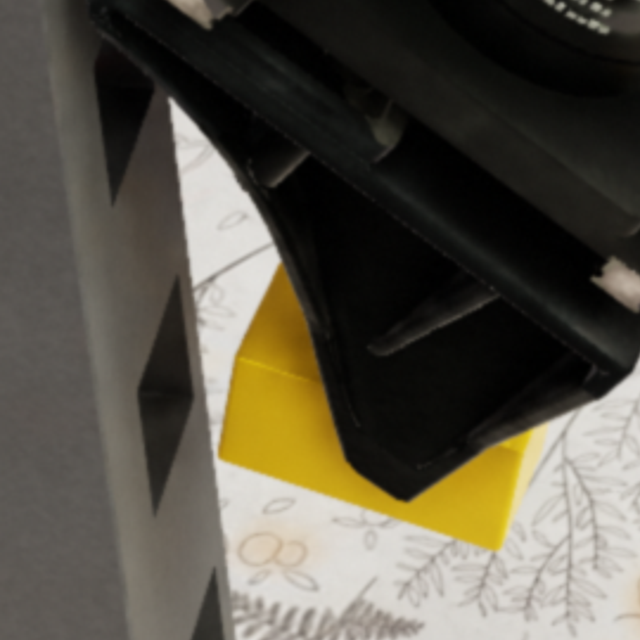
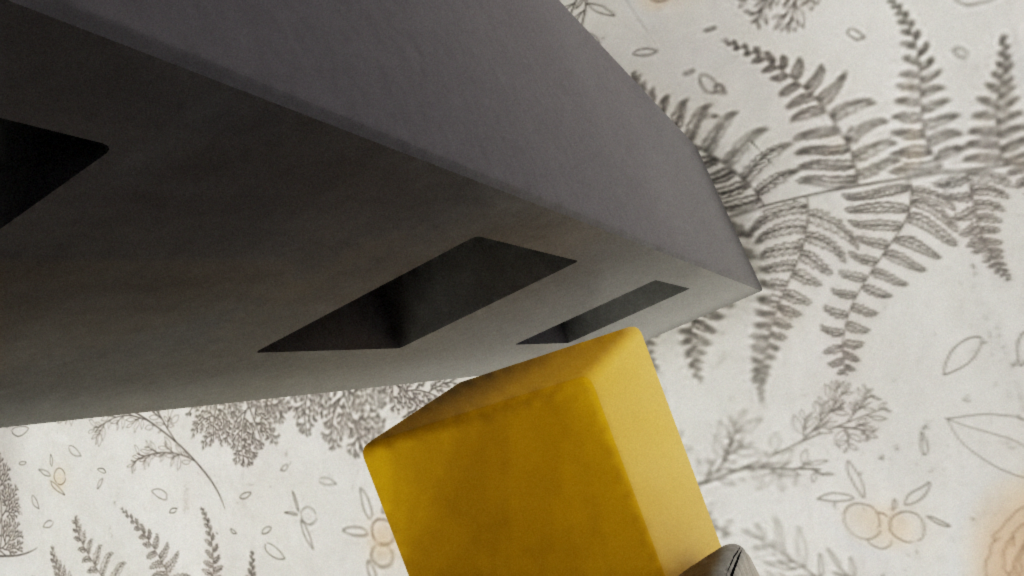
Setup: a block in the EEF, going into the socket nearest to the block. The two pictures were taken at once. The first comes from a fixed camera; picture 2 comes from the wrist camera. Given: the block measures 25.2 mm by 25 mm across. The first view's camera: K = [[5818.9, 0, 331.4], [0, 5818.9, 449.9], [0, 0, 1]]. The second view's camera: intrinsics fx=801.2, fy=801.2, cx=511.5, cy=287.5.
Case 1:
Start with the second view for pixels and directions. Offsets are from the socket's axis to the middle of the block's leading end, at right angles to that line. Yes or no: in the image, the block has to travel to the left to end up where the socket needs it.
Yes
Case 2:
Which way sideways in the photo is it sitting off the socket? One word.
right
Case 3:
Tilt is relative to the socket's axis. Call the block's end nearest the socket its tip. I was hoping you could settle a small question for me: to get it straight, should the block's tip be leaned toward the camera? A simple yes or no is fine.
No
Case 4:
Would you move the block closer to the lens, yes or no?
No
